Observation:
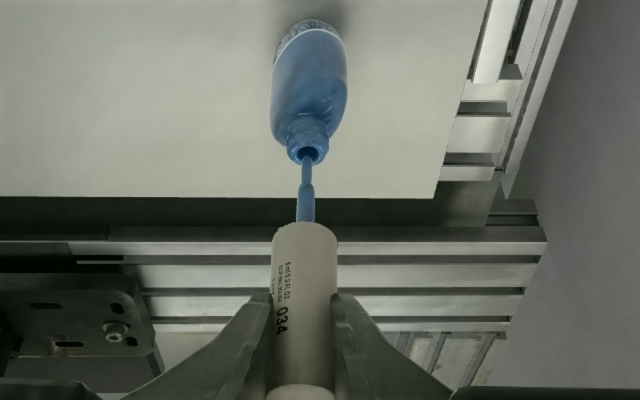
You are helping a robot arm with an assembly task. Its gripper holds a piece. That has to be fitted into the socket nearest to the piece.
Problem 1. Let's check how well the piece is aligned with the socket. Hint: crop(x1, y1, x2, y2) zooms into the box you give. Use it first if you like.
crop(240, 120, 350, 230)
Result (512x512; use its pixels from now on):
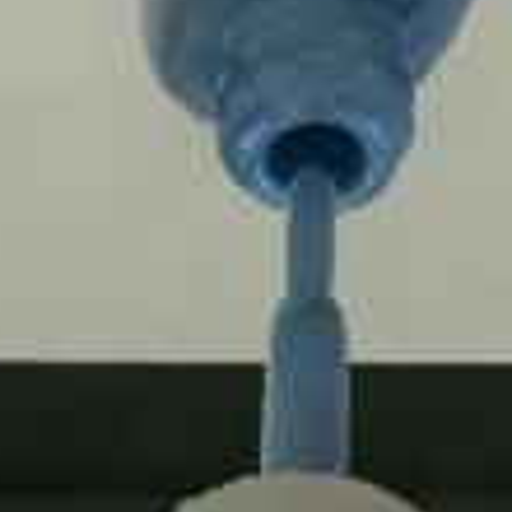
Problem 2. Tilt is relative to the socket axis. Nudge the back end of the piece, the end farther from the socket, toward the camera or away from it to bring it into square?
Away from it
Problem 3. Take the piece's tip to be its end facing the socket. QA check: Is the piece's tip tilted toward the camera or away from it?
The tip is tilted 4° away from the camera.
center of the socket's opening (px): (315, 161)
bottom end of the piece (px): (312, 170)
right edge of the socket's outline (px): (365, 161)
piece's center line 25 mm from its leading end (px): (304, 454)
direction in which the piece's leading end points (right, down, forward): [0.00, -0.70, 0.71]
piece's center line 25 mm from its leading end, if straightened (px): (311, 475)
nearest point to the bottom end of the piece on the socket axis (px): (315, 172)
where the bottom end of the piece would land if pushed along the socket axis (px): (312, 158)
